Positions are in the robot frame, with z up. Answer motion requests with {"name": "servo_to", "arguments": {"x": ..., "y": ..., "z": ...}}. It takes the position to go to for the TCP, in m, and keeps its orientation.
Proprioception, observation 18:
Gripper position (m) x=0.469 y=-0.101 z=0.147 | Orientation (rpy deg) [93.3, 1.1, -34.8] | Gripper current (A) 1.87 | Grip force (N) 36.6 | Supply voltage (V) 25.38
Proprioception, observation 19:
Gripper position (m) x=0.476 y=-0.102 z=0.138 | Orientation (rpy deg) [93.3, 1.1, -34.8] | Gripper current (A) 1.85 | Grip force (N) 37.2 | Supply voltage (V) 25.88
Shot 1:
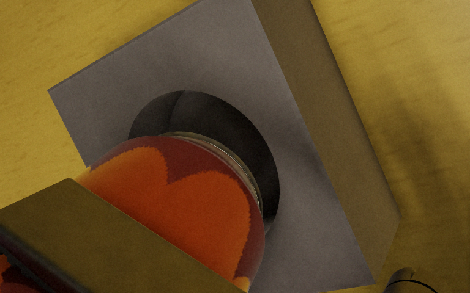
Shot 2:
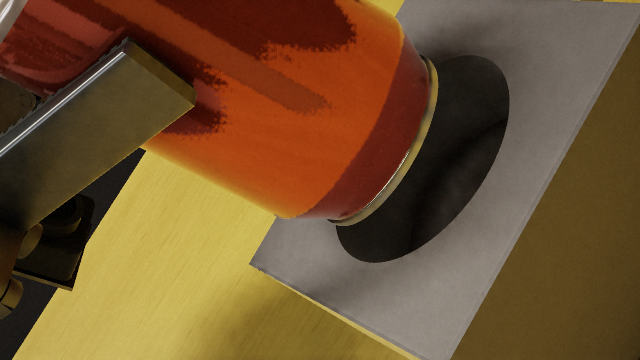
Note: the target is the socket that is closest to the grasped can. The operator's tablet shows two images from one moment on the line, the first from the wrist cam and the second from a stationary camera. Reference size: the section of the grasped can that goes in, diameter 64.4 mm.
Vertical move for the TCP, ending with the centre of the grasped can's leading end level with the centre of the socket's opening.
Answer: {"name": "servo_to", "arguments": {"x": 0.476, "y": -0.102, "z": 0.128}}
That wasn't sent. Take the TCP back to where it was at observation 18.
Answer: {"name": "servo_to", "arguments": {"x": 0.469, "y": -0.101, "z": 0.147}}
